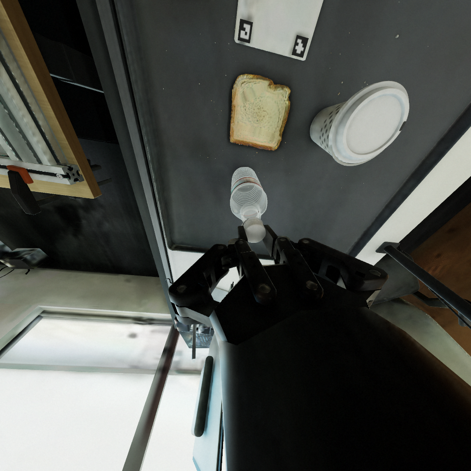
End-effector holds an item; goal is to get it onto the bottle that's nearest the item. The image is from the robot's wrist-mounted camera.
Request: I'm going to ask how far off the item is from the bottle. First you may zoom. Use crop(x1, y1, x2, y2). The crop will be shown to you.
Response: crop(220, 180, 320, 280)
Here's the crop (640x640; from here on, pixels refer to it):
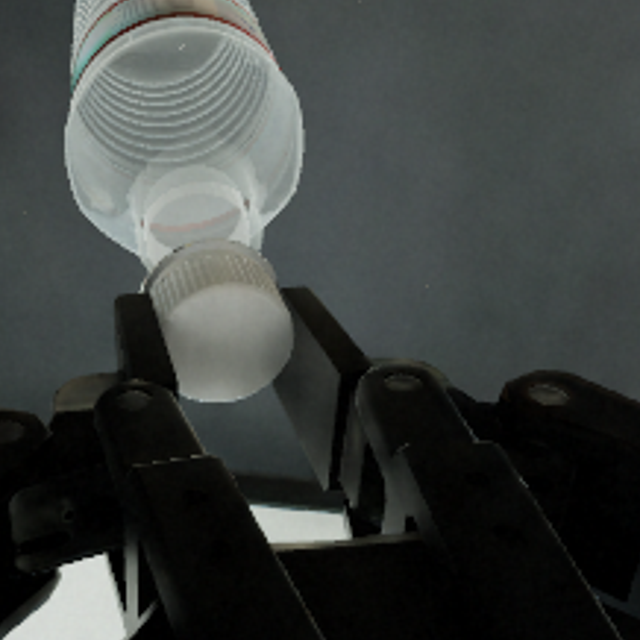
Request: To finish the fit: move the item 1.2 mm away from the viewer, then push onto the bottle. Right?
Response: Not yet. That move goes the wrong way. Tilt the item's rear end 6° to the left, pivoting on its leading end. Move the item 1.2 mm toward the viewer. Then guide it straight on.
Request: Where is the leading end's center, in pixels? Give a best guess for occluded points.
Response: (207, 301)
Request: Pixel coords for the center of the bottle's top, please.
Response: (197, 240)
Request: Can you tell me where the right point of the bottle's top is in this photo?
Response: (250, 231)
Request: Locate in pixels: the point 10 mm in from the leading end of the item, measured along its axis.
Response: (218, 329)
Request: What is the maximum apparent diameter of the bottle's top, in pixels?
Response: 106 px
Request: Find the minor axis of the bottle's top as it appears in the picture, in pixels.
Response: 91 px
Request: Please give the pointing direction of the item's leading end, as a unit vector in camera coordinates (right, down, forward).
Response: [-0.09, -0.56, 0.83]
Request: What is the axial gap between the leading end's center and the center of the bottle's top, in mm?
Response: 21.5 mm
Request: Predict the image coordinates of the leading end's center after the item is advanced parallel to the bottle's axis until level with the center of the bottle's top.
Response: (198, 245)
